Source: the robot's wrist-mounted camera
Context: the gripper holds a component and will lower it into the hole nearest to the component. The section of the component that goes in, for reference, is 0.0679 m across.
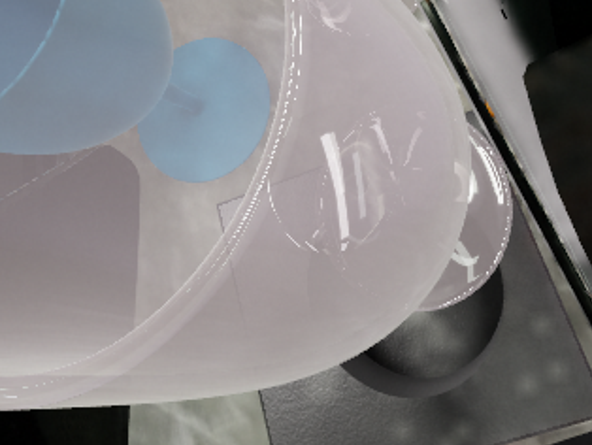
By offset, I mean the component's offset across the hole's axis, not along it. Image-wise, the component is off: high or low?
High

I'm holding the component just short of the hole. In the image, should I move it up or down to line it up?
down

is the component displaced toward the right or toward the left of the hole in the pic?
toward the right

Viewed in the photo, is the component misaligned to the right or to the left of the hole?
Right

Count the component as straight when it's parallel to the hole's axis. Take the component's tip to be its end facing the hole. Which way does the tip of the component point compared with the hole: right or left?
Right
